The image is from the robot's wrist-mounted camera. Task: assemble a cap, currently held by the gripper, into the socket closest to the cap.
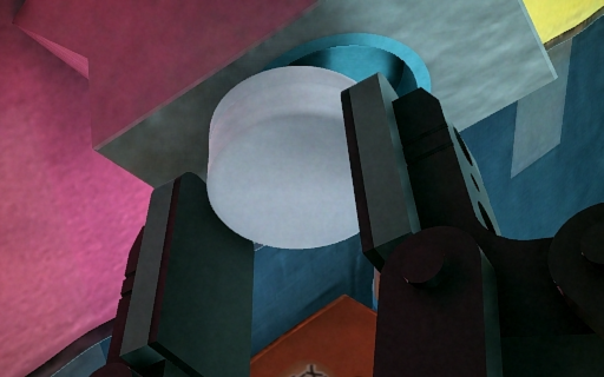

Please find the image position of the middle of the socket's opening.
(333,113)

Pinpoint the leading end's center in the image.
(297,135)

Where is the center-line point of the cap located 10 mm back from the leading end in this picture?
(299,173)

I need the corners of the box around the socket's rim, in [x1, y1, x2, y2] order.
[248, 45, 417, 169]

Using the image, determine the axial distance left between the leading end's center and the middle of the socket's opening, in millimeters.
5.8 mm

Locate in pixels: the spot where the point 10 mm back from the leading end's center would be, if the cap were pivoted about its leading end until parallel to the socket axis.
(308,176)

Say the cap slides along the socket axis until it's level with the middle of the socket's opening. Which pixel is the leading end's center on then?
(291,113)

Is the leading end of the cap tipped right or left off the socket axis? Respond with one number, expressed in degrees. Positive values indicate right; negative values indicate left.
8

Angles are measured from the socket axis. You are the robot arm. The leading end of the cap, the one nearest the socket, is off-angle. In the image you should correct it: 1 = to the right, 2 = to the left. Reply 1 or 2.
2

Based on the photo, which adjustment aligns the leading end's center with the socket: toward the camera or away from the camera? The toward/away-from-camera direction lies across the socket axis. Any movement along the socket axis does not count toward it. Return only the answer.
away

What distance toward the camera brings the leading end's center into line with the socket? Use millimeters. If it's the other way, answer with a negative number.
-3.5

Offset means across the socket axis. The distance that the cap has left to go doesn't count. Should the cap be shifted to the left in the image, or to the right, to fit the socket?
It should be shifted to the right.

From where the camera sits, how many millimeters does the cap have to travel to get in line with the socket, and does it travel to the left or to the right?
7.9 mm, to the right

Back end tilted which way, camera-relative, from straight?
Toward the camera.

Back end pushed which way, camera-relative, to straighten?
Away from the camera.
